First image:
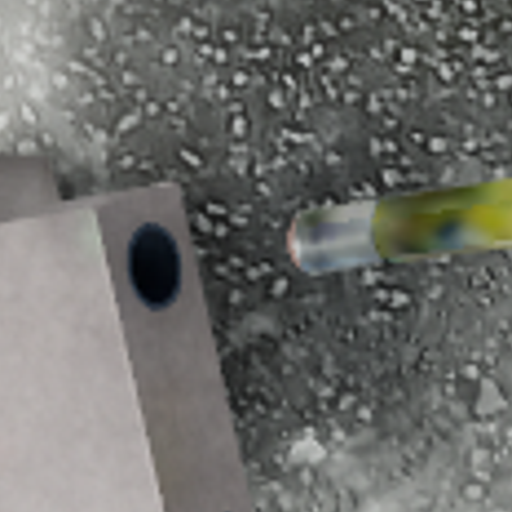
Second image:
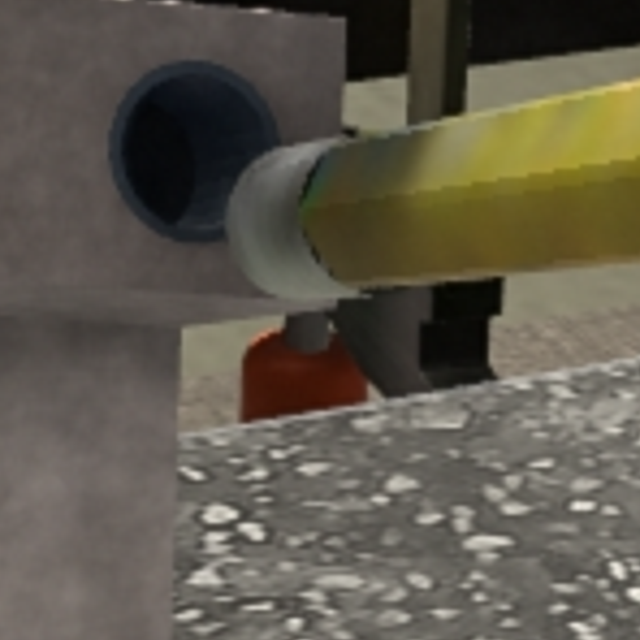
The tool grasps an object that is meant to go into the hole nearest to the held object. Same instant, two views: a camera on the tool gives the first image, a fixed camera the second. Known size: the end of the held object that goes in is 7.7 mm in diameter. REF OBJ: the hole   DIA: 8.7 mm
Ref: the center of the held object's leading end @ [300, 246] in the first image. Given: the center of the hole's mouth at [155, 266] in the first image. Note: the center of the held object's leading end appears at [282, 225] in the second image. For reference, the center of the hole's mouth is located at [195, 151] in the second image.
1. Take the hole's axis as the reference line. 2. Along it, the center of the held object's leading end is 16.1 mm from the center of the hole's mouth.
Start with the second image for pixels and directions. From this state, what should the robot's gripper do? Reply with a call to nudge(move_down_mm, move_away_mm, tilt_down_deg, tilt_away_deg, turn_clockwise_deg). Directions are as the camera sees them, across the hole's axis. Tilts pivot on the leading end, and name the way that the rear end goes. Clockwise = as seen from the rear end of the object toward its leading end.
nudge(-4.8, 2.7, -1, 2, 0)
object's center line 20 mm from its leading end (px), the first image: [455, 224]
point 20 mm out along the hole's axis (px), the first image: [303, 241]
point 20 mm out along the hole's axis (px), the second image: [339, 114]
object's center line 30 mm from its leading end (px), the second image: [533, 189]
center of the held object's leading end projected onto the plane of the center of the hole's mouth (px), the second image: [170, 247]
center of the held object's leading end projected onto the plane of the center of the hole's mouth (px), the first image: [184, 266]
